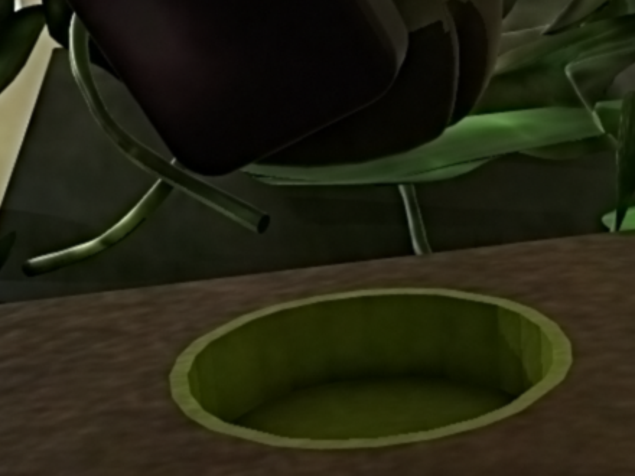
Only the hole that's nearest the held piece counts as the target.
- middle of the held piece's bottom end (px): [310, 93]
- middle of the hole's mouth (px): [369, 359]
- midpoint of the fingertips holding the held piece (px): [363, 36]
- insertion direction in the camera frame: [0.07, 0.90, 0.43]
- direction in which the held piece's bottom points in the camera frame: [-0.01, 0.78, 0.62]
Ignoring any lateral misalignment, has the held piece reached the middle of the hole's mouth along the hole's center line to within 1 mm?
no
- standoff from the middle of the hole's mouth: 27 mm
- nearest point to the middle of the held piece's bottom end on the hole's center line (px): [346, 97]
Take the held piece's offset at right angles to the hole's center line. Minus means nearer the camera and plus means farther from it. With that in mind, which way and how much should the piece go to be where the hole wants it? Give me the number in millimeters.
-3 mm
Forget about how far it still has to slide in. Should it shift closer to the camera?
Yes
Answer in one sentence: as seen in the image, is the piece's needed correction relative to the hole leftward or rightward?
Its needed correction is rightward.
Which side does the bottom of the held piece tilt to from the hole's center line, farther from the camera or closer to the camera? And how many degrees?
13.4° farther
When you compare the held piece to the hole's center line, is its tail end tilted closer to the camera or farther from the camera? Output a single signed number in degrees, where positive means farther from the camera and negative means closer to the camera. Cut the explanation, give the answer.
-13.4
